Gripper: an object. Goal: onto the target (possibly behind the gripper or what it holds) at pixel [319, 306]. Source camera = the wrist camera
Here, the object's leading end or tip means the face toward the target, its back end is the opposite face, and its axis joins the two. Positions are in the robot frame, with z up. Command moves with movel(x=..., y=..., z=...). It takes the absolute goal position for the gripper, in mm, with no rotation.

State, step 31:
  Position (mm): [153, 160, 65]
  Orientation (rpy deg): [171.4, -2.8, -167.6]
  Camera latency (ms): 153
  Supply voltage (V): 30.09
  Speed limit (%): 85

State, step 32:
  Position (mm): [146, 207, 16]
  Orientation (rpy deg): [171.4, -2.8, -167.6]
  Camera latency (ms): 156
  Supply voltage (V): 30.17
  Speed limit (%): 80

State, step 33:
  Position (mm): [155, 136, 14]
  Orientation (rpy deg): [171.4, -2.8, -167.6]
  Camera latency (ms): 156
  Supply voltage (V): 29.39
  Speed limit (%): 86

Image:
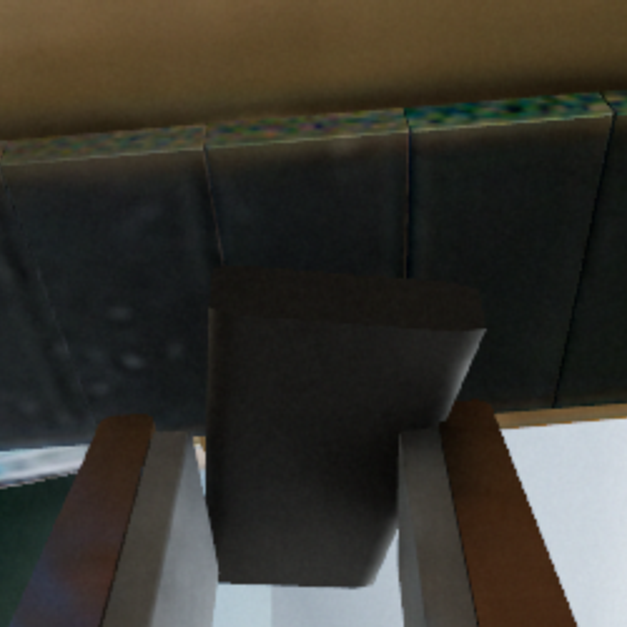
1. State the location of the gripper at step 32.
[146, 207, 16]
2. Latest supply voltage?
29.39 V
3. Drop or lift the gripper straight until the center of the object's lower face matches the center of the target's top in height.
movel(x=155, y=136, z=-9)
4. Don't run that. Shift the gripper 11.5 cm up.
movel(x=155, y=136, z=129)
